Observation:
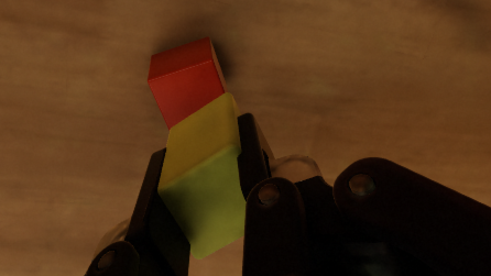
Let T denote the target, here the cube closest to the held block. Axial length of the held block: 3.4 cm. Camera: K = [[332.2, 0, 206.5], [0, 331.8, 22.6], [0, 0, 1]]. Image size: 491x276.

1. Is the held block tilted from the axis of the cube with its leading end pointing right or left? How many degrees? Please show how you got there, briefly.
Leading end at (214, 138)
30 mm back along its center line: (215, 195)
If it were straight, that would be at (224, 202)
The difference has a component of 8.3 px left
At about 3.27 px/mm, that's 8.3 / 3.27 = 2.5 mm
Its rear end leans asin(2.5 / 30) = 5° that way, so its leading end points right
Answer: Right, 5°
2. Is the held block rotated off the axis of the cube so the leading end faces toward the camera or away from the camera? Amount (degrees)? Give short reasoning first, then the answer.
If it were straight, the held block would be seen about 39° from end-on
It's seen about 33° from end-on
Its rear end leans 39 - 33 = 6° toward the camera, so its leading end points away from the camera
Answer: Away, 6°
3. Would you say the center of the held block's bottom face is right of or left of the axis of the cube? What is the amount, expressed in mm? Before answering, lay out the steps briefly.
Leading end at (214, 138), cube at (190, 98)
Gap along the axis ≈ 30.8 mm
Pushed straight on, it lands at (208, 96)
Its miss has a component of 17.5 px right
Scale that way ≈ 2.09 px/mm
Offset = 17.5 / 2.09 = 8.4 mm
Answer: Right, 8.4 mm
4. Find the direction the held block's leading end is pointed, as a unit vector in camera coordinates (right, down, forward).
[0.01, -0.24, 0.97]
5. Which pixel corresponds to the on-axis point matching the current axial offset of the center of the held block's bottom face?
(193, 141)
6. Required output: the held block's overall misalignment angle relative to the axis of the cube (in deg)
7°
